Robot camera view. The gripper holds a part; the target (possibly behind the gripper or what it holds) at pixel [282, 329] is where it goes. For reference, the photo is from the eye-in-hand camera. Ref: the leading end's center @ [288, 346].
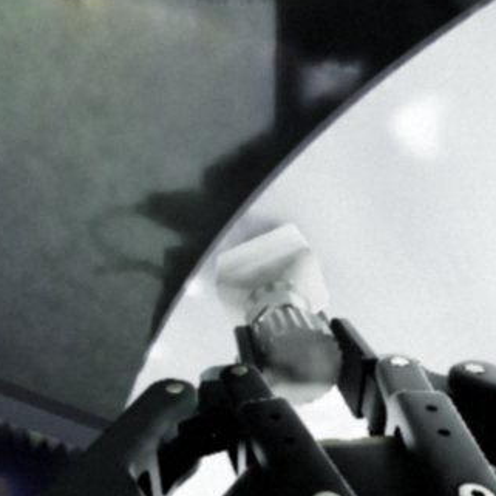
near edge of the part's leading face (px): [277, 308]
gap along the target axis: 26.8 mm
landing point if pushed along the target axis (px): [280, 320]
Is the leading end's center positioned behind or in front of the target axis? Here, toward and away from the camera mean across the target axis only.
in front
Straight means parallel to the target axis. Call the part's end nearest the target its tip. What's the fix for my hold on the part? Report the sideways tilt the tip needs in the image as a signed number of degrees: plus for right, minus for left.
4°
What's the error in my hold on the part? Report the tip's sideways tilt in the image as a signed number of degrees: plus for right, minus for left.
-4°
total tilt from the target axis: 4°
